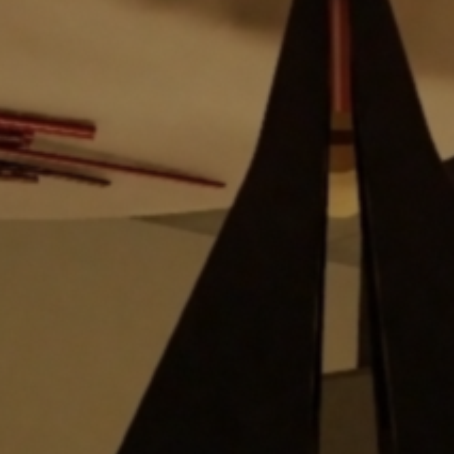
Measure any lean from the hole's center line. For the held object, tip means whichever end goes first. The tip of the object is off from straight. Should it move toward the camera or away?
toward

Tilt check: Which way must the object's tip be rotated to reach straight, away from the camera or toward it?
The tip must be rotated 9° toward the camera.

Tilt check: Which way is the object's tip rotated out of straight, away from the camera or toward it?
The tip is rotated 9° away from the camera.

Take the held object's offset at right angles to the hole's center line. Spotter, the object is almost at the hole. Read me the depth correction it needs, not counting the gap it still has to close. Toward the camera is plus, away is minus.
-1.9 mm

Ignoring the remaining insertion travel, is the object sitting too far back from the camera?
No.
